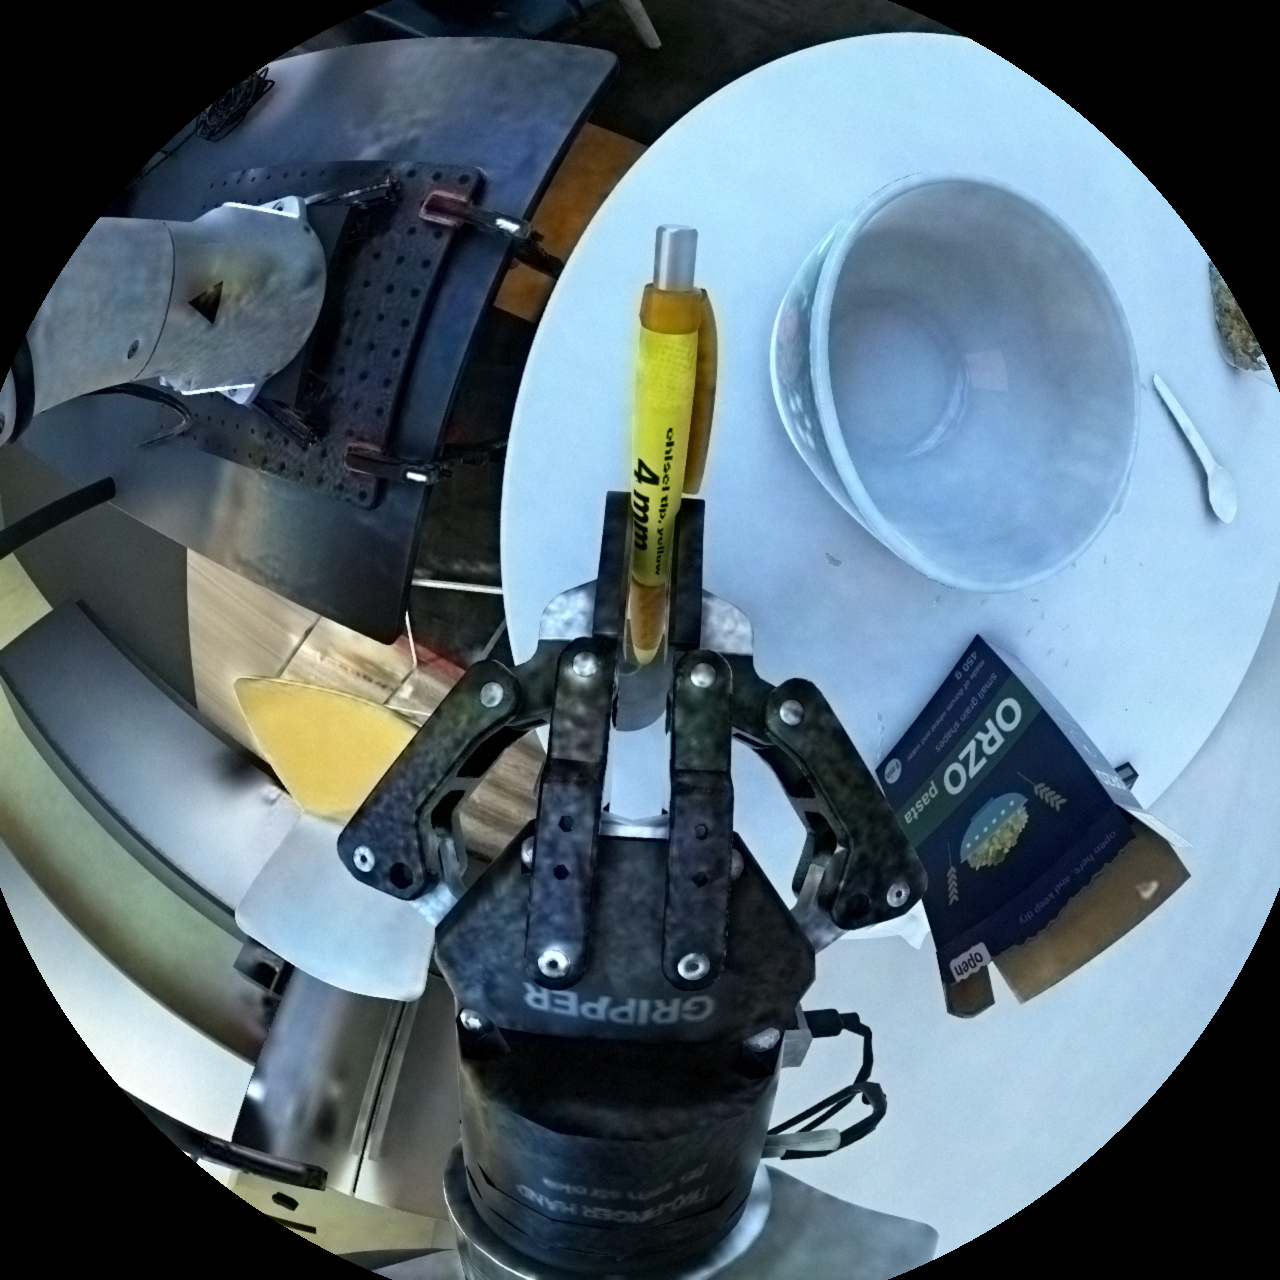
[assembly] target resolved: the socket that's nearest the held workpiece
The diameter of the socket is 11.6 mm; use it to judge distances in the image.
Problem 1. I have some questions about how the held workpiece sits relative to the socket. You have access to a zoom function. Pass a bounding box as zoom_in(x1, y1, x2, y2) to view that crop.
zoom_in(580, 590, 690, 700)
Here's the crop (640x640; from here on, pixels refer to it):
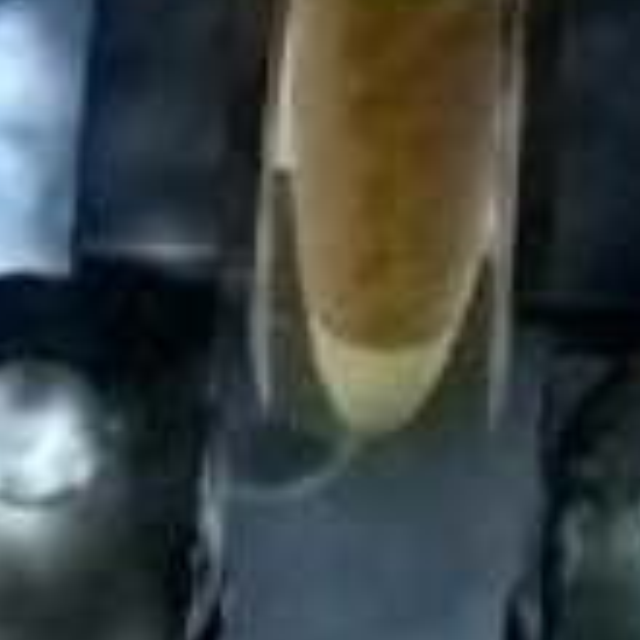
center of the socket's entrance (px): (262, 405)
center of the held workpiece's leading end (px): (376, 401)
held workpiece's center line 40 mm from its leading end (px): (403, 17)
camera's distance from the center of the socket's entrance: 17.4 cm
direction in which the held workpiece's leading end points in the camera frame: [-0.03, 0.52, 0.85]
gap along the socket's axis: 1.4 mm
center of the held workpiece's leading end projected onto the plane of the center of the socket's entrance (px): (375, 411)
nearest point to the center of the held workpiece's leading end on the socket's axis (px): (262, 394)
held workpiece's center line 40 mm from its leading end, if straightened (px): (391, 17)

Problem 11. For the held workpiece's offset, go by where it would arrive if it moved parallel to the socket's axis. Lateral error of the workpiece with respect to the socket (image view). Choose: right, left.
Right

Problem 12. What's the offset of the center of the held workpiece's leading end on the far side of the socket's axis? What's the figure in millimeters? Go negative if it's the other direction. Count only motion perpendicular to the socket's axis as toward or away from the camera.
-0.5

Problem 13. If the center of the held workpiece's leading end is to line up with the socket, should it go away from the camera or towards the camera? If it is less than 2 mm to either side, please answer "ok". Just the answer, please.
ok

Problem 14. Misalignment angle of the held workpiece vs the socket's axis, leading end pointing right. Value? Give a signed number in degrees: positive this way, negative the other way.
-1

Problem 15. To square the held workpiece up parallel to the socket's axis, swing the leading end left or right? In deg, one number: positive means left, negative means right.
-1
